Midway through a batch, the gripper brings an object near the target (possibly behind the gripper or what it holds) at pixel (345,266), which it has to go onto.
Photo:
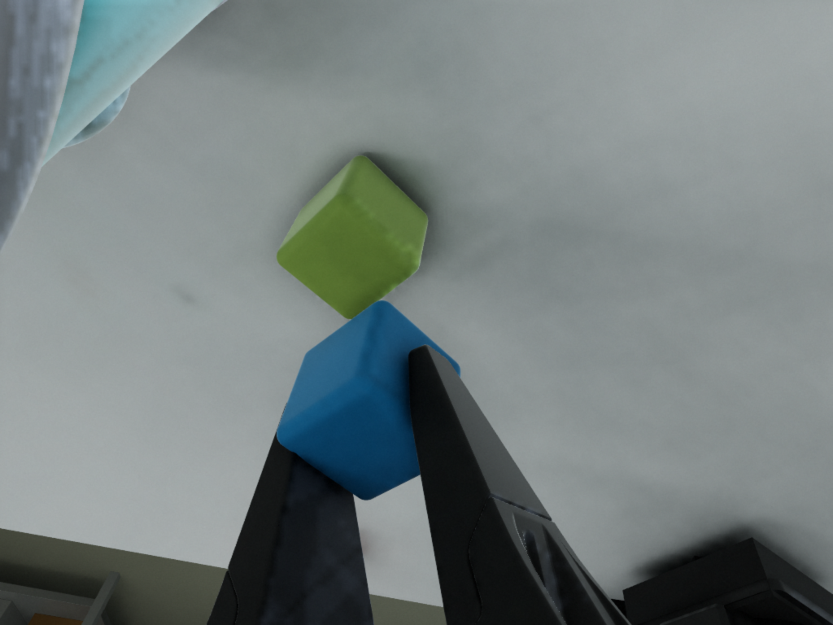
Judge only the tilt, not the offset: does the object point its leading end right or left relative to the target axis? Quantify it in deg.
0.7 degrees left
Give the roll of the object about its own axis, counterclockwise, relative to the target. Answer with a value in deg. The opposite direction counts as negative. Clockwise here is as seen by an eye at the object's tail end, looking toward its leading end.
-1.6
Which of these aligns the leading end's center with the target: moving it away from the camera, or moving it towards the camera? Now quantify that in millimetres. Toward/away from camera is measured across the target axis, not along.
8 mm towards
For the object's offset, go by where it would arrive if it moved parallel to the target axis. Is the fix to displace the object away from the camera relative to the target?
No
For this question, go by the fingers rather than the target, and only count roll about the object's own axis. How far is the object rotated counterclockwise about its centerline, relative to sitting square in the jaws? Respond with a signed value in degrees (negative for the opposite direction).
11.9
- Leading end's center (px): (383, 357)
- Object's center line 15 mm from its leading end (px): (372, 406)
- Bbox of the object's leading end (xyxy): [303, 292, 464, 412]
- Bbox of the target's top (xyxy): [272, 198, 419, 324]
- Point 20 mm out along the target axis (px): (325, 318)
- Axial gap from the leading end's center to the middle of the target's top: 18 mm
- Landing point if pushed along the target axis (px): (394, 308)
